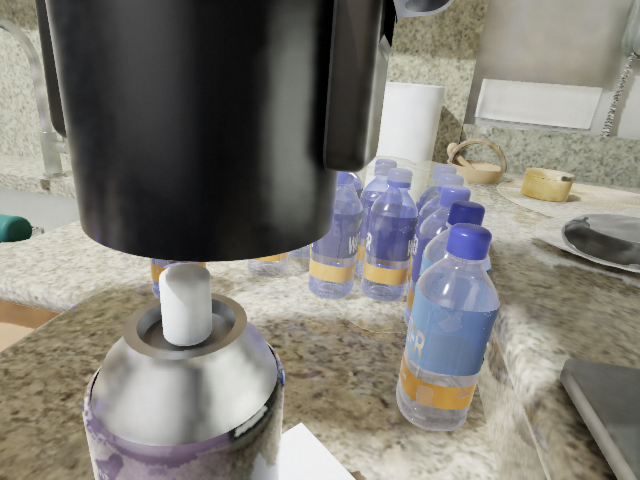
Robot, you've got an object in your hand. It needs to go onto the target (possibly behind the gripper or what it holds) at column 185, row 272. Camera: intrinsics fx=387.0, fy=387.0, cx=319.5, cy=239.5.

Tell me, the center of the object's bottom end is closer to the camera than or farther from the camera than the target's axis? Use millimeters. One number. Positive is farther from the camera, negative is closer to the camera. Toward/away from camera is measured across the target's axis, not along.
-5.9
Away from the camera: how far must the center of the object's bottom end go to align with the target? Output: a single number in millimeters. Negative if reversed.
5.9
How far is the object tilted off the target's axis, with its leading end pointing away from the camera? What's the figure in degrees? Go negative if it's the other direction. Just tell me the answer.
0
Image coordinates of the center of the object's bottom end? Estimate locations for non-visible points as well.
x=217, y=213
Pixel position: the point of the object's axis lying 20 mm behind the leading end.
x=215, y=118
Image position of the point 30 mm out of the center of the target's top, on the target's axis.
x=178, y=147
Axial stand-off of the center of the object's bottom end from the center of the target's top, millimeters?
17.0 mm
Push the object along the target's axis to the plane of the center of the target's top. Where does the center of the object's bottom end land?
x=218, y=281
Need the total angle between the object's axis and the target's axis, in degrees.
0
